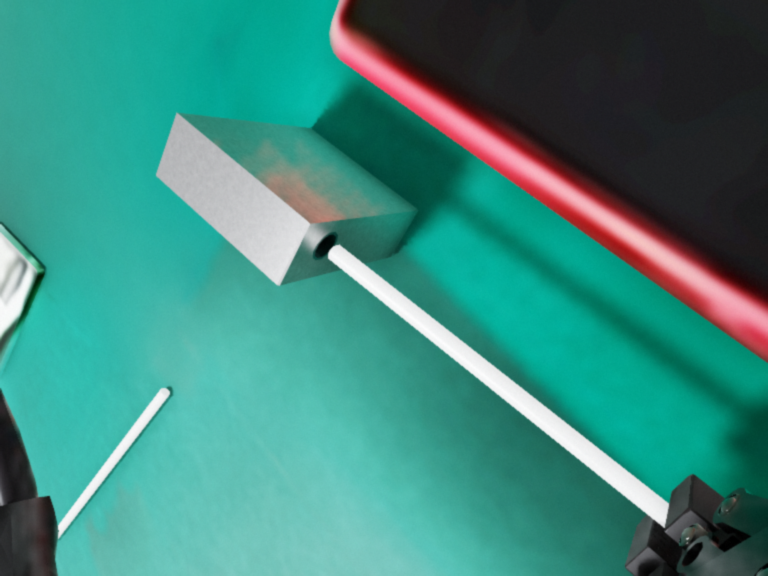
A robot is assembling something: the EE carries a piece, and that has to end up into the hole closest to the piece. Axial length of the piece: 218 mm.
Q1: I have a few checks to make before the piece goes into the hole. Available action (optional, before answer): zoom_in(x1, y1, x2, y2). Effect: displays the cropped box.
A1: zoom_in(290, 200, 400, 310)
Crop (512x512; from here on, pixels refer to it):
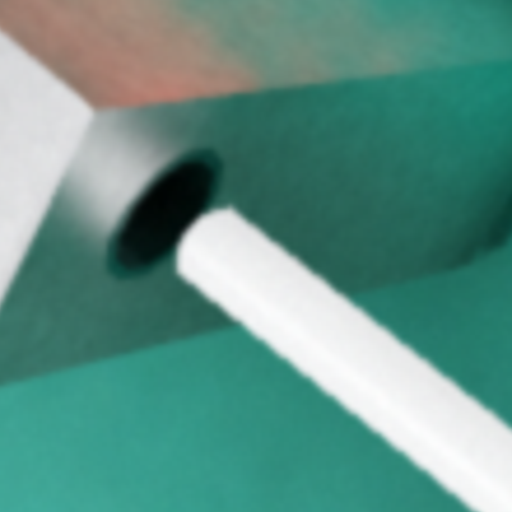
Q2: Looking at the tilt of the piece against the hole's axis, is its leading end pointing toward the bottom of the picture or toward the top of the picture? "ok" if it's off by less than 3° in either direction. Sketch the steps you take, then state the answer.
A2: Leading end at (198, 236)
10 mm back along its center line: (328, 339)
If it were straight, that would be at (325, 342)
The difference has a component of 4.4 px toward the top of the picture
At about 18.02 px/mm, that's 4.4 / 18.02 = 0.2 mm
Its back end leans asin(0.2 / 10) = 1° that way, so its leading end points toward the bottom of the picture
Answer: ok
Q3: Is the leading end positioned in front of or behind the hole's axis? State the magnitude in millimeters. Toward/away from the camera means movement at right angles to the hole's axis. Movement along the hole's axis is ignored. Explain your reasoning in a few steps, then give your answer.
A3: Leading end at (198, 236), hole at (165, 215)
Gap along the axis ≈ 1.3 mm
Pushed straight in, it lands at (182, 222)
Its miss has a component of 18.7 px away from the viewer
Scale that way ≈ 7.52 px/mm
Offset = 18.7 / 7.52 = 2.5 mm
Answer: Behind, 2.5 mm
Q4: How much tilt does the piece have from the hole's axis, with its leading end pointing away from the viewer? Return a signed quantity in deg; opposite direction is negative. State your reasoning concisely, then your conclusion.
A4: Leading end at (198, 236)
10 mm back along its center line: (328, 339)
If it were straight, that would be at (325, 342)
The difference has a component of 0.9 px away from the viewer
At about 6.35 px/mm, that's 0.9 / 6.35 = 0.1 mm
Its back end leans asin(0.1 / 10) = 1° that way, so its leading end points toward the viewer
Answer: -1
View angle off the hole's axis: 65°
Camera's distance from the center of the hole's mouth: 14.7 cm
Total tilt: 2°
